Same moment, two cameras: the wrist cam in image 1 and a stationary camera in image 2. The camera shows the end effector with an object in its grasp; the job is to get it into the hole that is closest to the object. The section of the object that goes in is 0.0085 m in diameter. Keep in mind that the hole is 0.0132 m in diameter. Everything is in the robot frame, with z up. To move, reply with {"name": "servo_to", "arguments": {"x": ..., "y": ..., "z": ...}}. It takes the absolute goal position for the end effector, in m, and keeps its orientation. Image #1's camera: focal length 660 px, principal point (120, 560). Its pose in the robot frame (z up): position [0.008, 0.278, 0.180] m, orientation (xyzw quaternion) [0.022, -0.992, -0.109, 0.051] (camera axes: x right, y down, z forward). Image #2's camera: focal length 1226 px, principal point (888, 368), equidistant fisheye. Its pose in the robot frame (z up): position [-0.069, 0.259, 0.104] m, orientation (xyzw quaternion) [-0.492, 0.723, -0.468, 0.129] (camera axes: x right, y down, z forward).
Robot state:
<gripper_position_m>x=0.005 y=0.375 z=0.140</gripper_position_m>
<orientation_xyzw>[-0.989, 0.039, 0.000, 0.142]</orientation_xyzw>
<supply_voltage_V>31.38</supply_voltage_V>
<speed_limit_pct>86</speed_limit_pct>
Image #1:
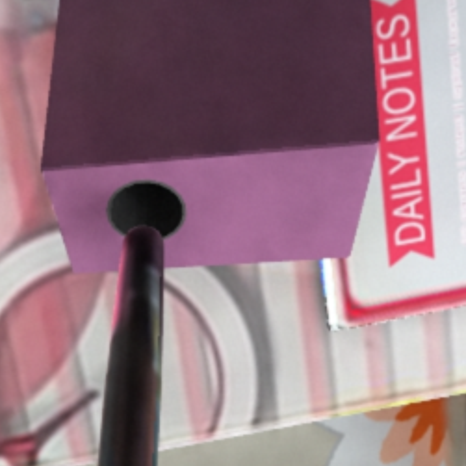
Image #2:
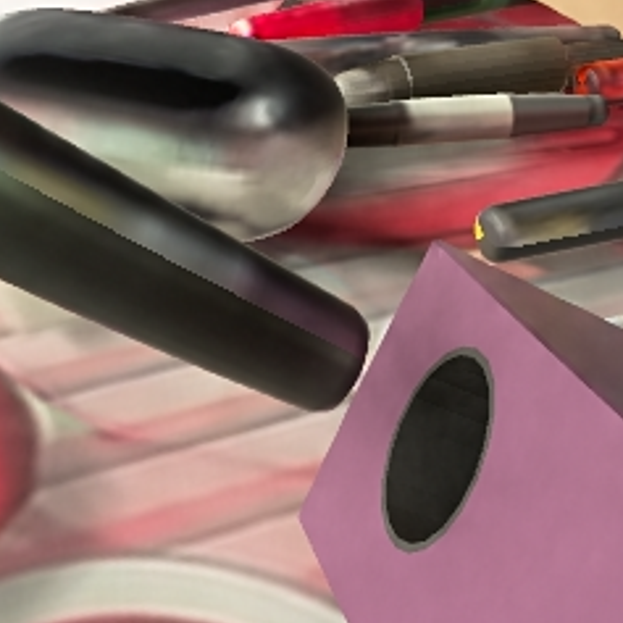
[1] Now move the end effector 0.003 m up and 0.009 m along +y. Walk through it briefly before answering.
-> Now at x=0.005 y=0.375 z=0.140
Move by x=0.000 y=0.009 z=0.003
x: 0.005 + 0.000 = 0.005
y: 0.375 + 0.009 = 0.384
z: 0.140 + 0.003 = 0.143
So: {"name": "servo_to", "arguments": {"x": 0.005, "y": 0.384, "z": 0.143}}

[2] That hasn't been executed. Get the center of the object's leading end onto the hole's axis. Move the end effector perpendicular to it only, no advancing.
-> {"name": "servo_to", "arguments": {"x": 0.005, "y": 0.376, "z": 0.137}}
